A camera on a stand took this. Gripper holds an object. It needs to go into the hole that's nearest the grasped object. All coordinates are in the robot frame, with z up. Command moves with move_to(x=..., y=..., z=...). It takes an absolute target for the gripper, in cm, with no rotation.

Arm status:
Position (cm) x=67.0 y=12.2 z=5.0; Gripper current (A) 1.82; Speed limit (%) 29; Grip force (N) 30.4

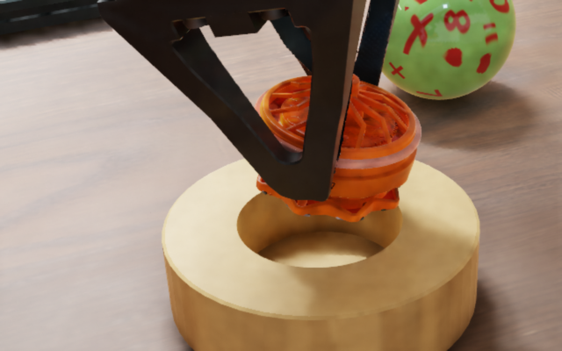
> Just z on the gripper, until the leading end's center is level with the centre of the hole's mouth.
move_to(x=67.0, y=12.2, z=3.5)

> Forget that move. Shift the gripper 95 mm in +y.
move_to(x=67.0, y=21.7, z=5.0)
